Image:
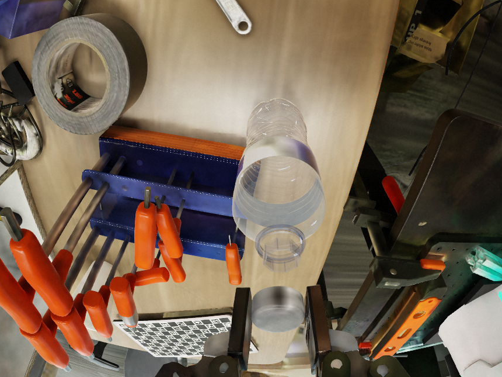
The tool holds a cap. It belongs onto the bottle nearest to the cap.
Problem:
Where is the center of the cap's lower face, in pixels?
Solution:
[277, 301]

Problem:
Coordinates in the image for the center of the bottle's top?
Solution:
[281, 261]

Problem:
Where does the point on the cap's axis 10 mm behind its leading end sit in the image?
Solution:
[278, 318]

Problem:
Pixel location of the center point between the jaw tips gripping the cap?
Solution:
[277, 295]

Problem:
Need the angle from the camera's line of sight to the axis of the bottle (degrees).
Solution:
49

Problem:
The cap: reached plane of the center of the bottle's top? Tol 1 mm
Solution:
no

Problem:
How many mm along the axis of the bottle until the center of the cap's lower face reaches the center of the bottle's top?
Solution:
26 mm

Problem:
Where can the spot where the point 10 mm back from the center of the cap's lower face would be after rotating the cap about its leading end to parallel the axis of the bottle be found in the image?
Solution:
[278, 318]

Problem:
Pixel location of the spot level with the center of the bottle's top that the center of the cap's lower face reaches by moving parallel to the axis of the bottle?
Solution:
[276, 263]

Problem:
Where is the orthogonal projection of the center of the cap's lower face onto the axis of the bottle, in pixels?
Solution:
[283, 299]

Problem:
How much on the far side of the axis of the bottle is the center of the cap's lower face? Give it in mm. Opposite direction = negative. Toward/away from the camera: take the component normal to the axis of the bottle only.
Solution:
2

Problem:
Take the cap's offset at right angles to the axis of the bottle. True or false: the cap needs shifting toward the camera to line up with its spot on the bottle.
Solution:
True

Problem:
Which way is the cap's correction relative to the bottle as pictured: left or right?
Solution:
Right
